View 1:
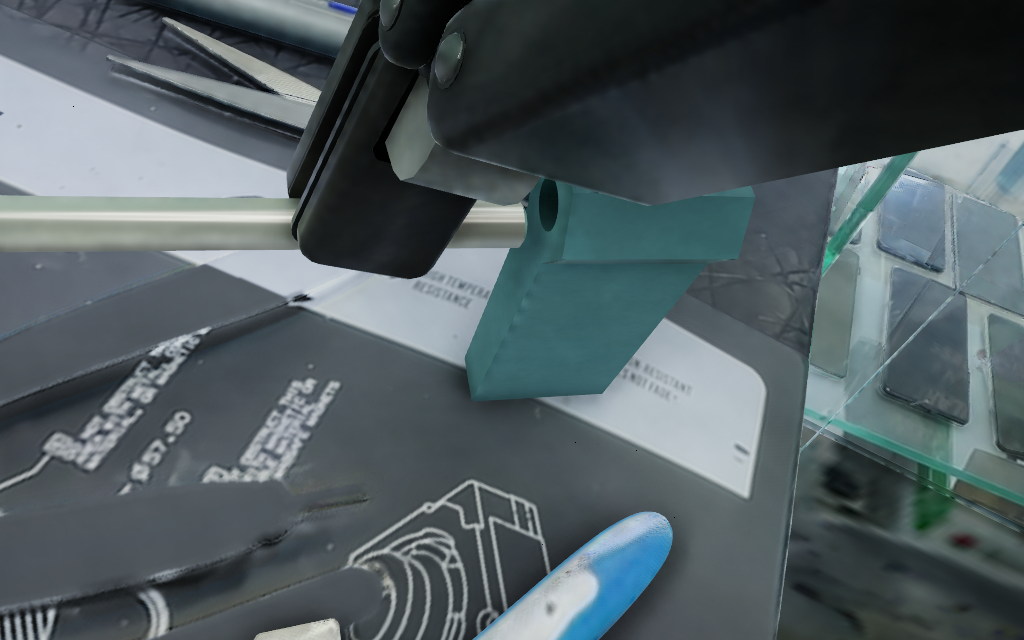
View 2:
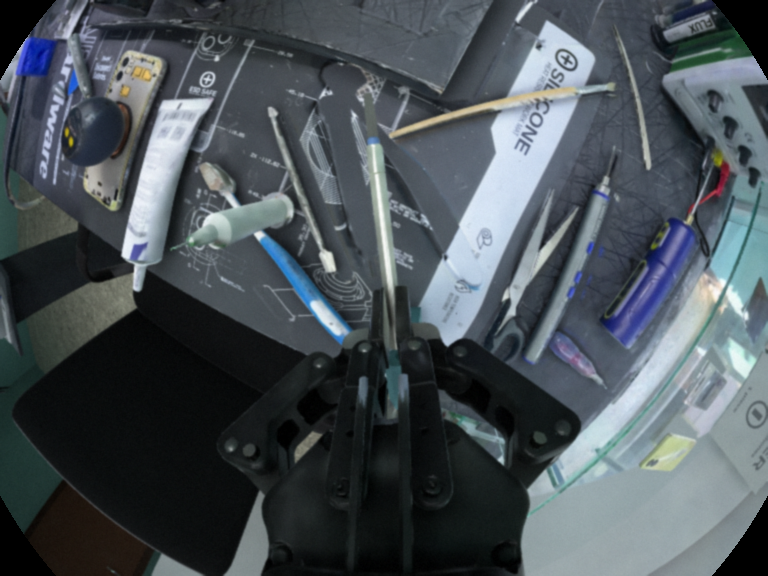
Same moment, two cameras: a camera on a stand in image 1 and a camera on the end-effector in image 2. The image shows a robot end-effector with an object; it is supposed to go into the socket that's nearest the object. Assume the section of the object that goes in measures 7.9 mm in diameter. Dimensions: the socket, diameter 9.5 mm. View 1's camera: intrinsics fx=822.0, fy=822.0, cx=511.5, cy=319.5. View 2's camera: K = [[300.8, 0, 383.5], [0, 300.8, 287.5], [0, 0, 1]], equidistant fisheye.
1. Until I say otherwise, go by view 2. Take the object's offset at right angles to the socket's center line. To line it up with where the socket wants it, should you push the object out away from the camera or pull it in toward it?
Pull in
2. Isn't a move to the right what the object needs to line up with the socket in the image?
Yes
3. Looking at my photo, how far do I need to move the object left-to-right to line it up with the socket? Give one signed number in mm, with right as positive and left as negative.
+3.1 mm
